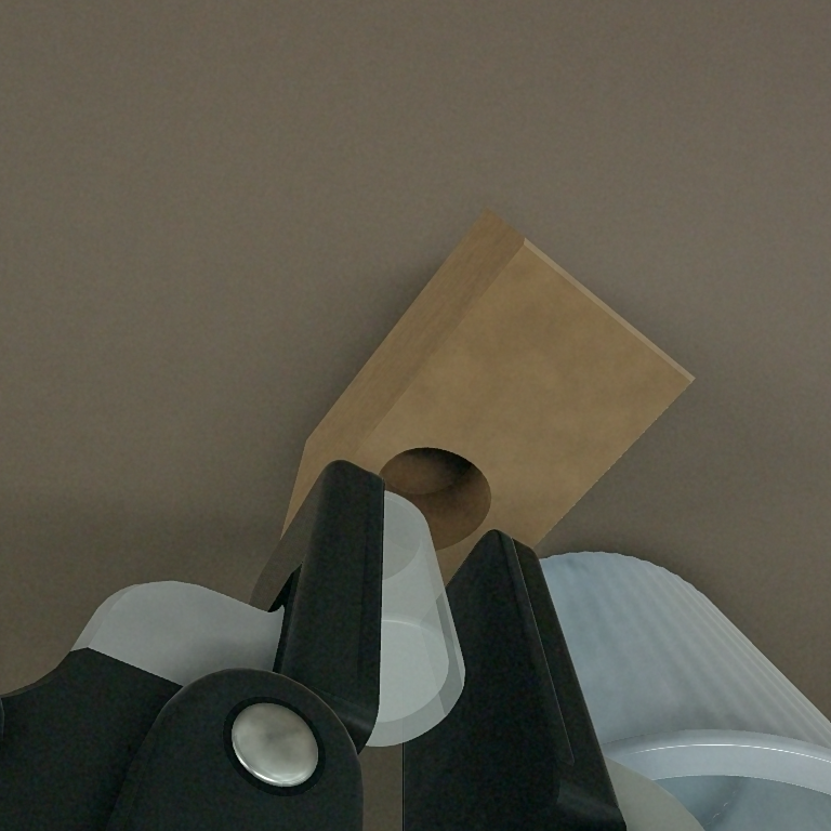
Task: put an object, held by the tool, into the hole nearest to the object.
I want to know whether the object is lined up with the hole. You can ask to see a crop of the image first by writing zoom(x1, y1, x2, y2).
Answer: zoom(160, 351, 640, 831)
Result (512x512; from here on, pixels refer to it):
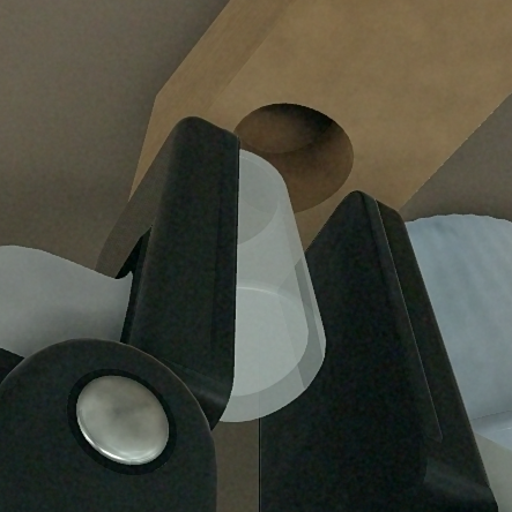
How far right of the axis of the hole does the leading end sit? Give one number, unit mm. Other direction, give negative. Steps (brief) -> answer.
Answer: Leading end at (227, 201), hole at (288, 160)
Gap along the axis ≈ 4.3 mm
Pushed straight in, it lands at (228, 184)
Its miss has a component of 61.0 px left
Scale that way ≈ 7.18 px/mm
Offset = 61.0 / 7.18 = 8.5 mm
Answer: -8.5
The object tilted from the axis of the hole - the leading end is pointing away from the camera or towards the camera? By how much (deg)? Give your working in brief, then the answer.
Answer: If it were straight, the object would be seen about 32° from end-on
It's seen about 24° from end-on
Its tail end leans 32 - 24 = 8° towards the camera, so its leading end points away from the camera
Answer: Away, 8 degrees
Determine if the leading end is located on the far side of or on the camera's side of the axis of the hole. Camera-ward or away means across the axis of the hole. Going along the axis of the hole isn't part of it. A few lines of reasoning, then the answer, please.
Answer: Leading end at (227, 201), hole at (288, 160)
Gap along the axis ≈ 4.3 mm
Pushed straight in, it lands at (228, 184)
Its miss has a component of 21.9 px away from the camera
Scale that way ≈ 6.24 px/mm
Offset = 21.9 / 6.24 = 3.5 mm
Answer: Far side
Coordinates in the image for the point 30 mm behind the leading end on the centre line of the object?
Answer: (242, 327)
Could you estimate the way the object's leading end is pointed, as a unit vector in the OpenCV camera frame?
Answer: [-0.10, -0.23, 0.97]
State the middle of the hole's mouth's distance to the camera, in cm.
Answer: 10.4 cm
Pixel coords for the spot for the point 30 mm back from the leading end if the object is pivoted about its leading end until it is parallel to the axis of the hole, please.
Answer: (221, 368)
